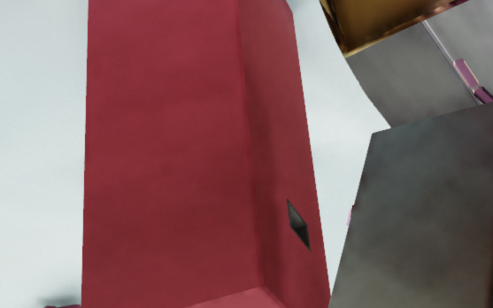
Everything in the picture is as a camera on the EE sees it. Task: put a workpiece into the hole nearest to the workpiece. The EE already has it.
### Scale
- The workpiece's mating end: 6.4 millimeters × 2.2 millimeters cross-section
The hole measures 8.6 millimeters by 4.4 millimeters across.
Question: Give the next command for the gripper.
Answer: Swing the workpiece's back end 20.4 degrees away from the viewer, pivoting on its leading end. Twist it 11.4 degrees anticlockwise, as seen from its back end. Move the workpiece 2.1 mm toward the top of the picture. Then guide it straight in.

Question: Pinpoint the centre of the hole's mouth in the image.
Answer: (299, 225)

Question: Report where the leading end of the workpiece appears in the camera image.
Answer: (352, 224)

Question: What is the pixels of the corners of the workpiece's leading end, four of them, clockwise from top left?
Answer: (343, 210), (362, 227), (360, 238), (341, 220)

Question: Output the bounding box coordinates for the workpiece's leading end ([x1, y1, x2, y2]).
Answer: [341, 210, 362, 238]

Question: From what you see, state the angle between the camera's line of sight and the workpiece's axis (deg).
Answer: 58.5

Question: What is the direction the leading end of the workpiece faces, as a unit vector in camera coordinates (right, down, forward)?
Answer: [-0.86, 0.28, 0.42]

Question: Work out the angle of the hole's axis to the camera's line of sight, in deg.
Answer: 76.0

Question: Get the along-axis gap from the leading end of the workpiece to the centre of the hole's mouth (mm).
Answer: 8.7

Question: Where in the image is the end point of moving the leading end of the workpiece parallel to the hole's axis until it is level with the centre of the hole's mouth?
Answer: (302, 238)

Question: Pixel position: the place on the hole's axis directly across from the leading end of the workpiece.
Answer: (348, 211)
